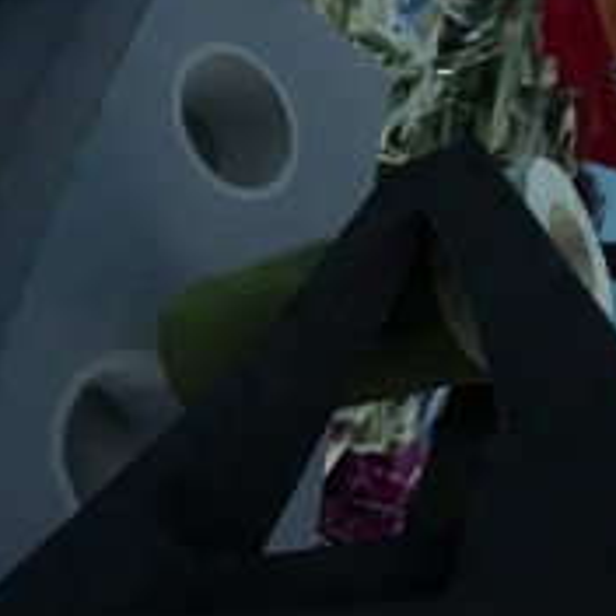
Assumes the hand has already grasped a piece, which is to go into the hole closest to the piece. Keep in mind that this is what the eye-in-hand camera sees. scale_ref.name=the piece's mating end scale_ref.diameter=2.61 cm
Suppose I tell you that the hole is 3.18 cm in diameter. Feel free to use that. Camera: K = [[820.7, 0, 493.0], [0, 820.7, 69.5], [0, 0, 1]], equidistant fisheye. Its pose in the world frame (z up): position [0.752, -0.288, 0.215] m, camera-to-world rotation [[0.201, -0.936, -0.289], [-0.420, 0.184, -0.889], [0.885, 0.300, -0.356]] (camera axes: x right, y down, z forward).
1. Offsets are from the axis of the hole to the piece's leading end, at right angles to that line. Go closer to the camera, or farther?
Closer.
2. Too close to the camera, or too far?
Too far.
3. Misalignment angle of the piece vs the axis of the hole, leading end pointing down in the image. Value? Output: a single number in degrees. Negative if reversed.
2
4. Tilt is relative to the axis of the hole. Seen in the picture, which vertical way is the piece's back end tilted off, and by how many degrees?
Up, 2°
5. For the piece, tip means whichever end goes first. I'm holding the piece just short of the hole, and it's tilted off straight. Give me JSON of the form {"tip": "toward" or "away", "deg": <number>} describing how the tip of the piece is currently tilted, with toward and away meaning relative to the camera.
{"tip": "toward", "deg": 8}
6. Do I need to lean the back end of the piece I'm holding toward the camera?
Yes.
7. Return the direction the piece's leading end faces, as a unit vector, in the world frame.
[-0.61, 0.15, -0.78]
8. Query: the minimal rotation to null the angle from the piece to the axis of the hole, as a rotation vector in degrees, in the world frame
[-7, 1, 5]
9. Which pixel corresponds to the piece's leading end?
(216, 354)
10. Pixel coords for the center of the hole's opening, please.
(143, 453)
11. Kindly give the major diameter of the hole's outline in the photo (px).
180
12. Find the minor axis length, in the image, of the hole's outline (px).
150
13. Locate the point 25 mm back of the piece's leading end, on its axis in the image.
(332, 324)
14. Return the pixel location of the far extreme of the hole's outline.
(215, 441)
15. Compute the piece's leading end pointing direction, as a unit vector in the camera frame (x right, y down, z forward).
[-0.87, 0.36, 0.32]
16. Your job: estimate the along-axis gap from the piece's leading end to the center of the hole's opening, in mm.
15.0
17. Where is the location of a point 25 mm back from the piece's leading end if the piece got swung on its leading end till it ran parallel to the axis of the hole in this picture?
(318, 332)
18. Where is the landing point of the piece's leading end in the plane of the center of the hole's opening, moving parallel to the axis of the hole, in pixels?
(167, 364)
